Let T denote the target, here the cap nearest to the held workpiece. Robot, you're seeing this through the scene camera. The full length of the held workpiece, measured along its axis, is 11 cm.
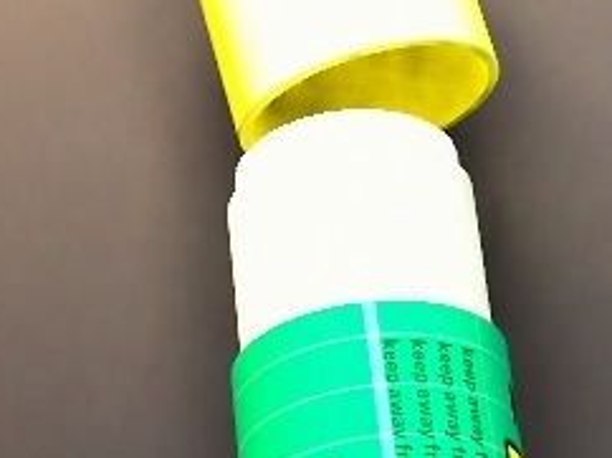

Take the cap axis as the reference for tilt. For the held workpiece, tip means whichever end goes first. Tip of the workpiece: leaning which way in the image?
Right
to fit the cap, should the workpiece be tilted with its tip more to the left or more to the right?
left
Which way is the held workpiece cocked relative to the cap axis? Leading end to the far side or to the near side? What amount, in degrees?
8° to the far side
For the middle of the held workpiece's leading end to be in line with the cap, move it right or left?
Right
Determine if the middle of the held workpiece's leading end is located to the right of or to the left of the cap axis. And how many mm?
4.4 mm left
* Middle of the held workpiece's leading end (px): [345, 164]
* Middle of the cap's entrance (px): [370, 106]
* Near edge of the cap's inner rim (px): [355, 57]
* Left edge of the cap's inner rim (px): [250, 143]
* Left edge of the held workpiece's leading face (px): [236, 182]
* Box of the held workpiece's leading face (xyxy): [234, 106, 457, 219]
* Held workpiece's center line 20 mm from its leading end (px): [364, 326]
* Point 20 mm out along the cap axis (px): [420, 268]
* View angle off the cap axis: 67°
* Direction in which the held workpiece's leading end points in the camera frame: [-0.09, -0.82, 0.57]
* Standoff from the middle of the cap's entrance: 5.6 mm
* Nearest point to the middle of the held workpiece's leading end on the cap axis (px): [383, 151]
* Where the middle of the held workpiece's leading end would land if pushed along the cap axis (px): [332, 119]
